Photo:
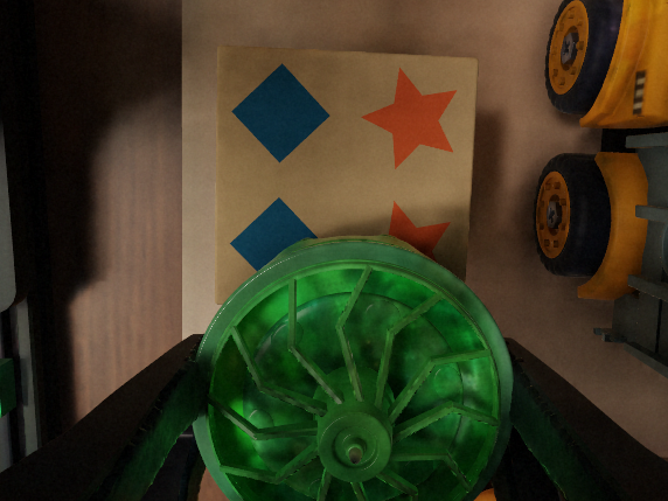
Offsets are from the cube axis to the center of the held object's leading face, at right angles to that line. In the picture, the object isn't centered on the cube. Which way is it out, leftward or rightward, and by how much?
Rightward, 1.3 mm

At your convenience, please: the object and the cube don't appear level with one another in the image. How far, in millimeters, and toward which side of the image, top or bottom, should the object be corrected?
Toward the top, 33.4 mm

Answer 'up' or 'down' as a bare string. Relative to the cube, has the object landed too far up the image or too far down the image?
down
